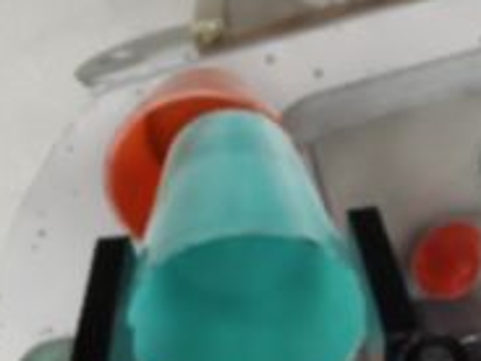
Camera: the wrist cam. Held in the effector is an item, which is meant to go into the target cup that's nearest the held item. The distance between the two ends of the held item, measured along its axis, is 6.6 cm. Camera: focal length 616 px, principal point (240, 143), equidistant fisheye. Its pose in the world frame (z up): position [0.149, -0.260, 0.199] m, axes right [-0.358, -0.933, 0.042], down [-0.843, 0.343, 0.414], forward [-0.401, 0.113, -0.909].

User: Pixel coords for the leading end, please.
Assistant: (231, 167)

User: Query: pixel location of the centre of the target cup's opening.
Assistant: (203, 184)

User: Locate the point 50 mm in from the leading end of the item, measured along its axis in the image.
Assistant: (241, 279)

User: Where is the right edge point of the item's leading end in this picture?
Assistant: (296, 165)

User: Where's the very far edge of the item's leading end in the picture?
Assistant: (231, 221)

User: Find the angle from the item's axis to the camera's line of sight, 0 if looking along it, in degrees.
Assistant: 29°

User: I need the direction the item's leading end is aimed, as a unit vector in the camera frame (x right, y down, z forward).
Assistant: [-0.06, -0.45, 0.89]

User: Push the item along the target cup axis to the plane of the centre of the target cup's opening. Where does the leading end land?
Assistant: (231, 165)

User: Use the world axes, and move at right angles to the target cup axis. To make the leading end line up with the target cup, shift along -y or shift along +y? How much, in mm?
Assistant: +y, 9.8 mm

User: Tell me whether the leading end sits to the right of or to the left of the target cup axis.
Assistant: Right

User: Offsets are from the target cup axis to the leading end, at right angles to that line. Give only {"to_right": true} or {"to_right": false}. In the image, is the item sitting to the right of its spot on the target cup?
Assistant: {"to_right": true}

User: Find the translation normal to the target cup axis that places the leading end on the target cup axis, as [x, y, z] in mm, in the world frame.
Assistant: [-2.7, 9.8, 0.0]

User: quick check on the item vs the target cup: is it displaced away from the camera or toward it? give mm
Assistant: toward the camera, 6.0 mm

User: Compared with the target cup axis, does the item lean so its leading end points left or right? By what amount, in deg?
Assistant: Left, 1°
